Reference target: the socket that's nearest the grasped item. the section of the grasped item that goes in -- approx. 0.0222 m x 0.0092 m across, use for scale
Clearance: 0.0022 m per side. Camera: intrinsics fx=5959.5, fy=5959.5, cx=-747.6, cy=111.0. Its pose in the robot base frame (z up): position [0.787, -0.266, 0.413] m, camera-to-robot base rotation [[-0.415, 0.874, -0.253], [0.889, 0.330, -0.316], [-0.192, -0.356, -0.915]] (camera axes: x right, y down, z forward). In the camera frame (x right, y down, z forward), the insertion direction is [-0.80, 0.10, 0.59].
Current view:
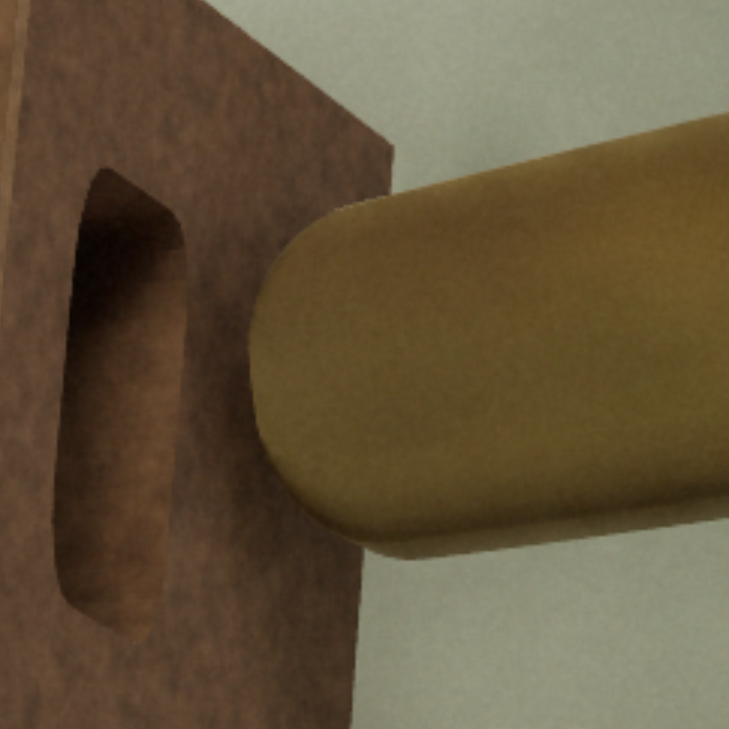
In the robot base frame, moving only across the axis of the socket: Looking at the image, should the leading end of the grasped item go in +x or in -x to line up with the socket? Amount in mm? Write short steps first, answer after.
Move down in the image ≈ -0.6 mm, along [0.85, 0.41, -0.31]
Move away from the camera ≈ -12.9 mm, along [-0.45, 0.28, -0.85]
x: -0.6 × 0.85 + -12.9 × -0.45 = 5.3 mm
=> 5.3 mm +x
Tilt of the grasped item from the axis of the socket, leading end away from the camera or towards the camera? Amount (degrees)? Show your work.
If it were straight, the grasped item would be seen about 63° from end-on
It's seen about 71° from end-on
Its back end leans 71 - 63 = 8° away from the camera, so its leading end points towards the camera
=> 8° towards
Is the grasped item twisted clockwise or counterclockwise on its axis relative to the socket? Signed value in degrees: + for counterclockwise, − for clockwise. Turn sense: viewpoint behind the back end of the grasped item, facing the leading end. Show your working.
Across its leading end, its midline runs from [265, 283] to [293, 522]
Matched to the socket, that would run from [271, 288] to [286, 518]
So it's rolled about 8° counterclockwise
=> 8
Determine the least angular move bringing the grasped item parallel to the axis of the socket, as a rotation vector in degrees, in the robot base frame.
[4, 5, -8]
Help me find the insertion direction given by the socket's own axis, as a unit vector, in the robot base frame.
[0.27, -0.87, -0.42]
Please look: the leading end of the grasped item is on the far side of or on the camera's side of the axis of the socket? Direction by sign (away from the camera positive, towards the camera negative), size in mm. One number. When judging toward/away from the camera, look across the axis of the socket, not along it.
12.9
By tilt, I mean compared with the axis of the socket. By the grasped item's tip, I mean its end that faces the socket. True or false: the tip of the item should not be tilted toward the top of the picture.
False
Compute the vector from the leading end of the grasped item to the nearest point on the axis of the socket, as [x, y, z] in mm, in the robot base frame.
[5.2, -3.8, 11.2]
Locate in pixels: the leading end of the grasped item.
[279, 402]
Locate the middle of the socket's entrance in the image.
[120, 403]
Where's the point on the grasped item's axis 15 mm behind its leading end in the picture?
[520, 355]
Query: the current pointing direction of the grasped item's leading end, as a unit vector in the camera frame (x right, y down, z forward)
[-0.86, 0.21, 0.47]
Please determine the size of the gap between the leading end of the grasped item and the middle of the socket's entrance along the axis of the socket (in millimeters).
3.6
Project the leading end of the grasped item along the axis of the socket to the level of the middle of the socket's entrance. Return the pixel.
[225, 406]
